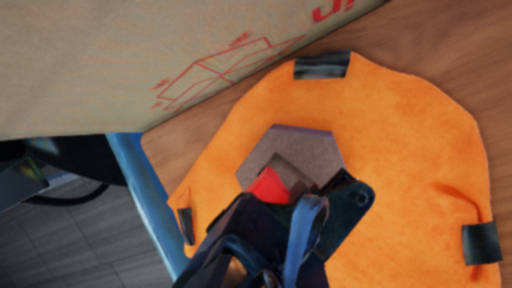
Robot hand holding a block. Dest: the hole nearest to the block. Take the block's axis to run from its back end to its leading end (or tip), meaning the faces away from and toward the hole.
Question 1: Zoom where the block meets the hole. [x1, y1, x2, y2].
[200, 100, 370, 270]
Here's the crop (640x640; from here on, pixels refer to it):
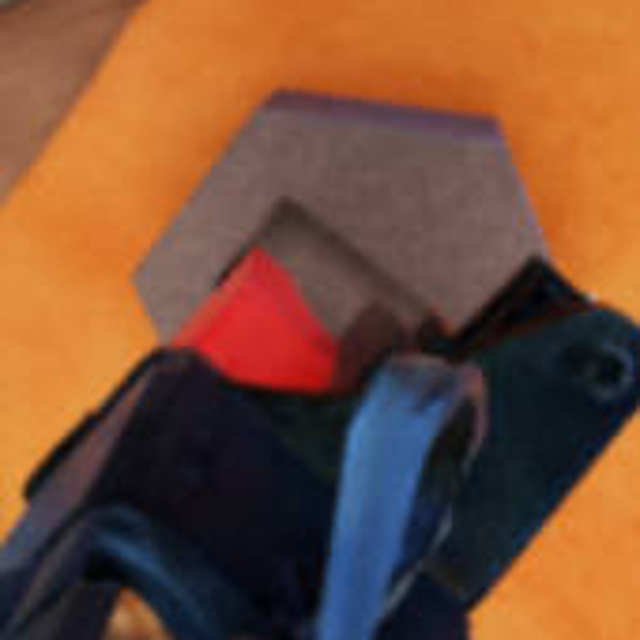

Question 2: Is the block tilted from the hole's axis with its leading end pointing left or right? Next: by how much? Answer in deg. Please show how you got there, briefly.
Leading end at x=317, y=391
10 mm back along its center line: x=317, y=411
If it were straight, that would be at x=310, y=416
The difference has a component of 5.9 px right
At about 5.31 px/mm, that's 5.9 / 5.31 = 1.1 mm
Its back end leans asin(1.1 / 10) = 6° that way, so its leading end points left
Answer: 6° left

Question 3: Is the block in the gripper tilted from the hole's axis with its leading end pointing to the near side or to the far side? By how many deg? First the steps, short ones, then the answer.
If it were straight, the block would be seen about 30° from end-on
It's seen about 22° from end-on
Its back end leans 30 - 22 = 8° to the near side, so its leading end points to the far side
Answer: 8° to the far side

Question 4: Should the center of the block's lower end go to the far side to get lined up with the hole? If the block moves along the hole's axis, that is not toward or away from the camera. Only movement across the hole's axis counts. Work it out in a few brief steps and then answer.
Leading end at x=317, y=391, hole at x=348, y=320
Gap along the axis ≈ 25.8 mm
Pushed straight in, it lands at x=331, y=336
Its miss has a component of 20.0 px to the far side
Scale that way ≈ 3.96 px/mm
Offset = 20.0 / 3.96 = 5.1 mm
Answer: no

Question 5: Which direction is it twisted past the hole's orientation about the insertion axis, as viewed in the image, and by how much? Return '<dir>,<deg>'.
clockwise,4
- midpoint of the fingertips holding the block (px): x=321, y=413
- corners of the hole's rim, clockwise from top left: x=284, y=193, x=494, y=356, x=408, y=441, x=210, y=286
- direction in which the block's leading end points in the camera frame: [0.11, -0.12, 0.99]
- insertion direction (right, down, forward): [0.25, -0.24, 0.94]
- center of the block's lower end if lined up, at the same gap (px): x=336, y=373
